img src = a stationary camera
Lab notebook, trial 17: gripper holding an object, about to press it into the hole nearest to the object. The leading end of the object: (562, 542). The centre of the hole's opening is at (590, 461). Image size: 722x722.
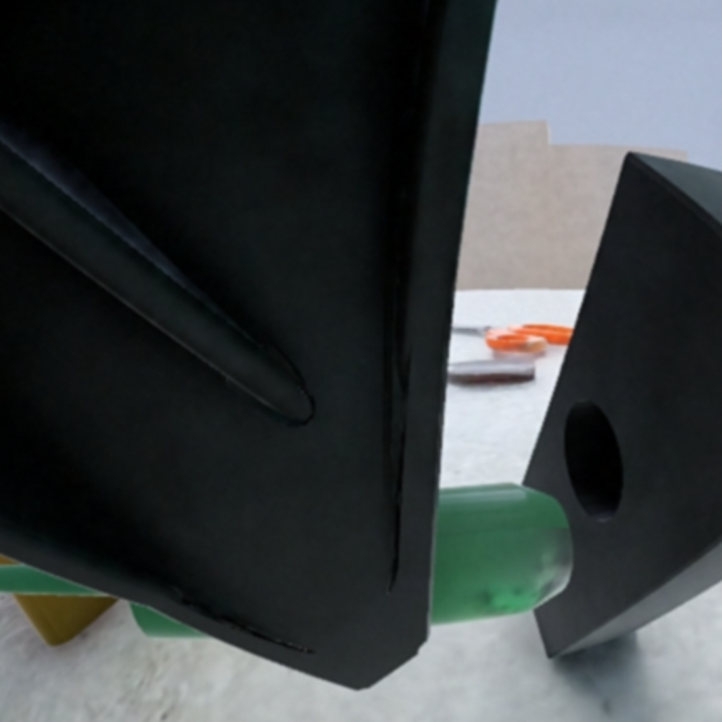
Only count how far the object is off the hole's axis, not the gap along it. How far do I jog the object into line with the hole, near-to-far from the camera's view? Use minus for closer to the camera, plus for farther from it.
+4.8 mm

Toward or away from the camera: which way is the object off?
Toward the camera

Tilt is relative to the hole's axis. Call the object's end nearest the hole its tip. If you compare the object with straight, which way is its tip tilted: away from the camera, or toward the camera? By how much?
Away from the camera, 4 degrees

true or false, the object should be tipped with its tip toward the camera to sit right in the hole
true
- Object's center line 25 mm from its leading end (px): (387, 561)
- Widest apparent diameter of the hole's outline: 124 px
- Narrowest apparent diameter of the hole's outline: 55 px
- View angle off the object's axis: 64°
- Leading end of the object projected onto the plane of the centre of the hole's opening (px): (618, 528)
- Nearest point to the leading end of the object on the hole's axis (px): (536, 470)
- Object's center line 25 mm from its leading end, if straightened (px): (389, 579)
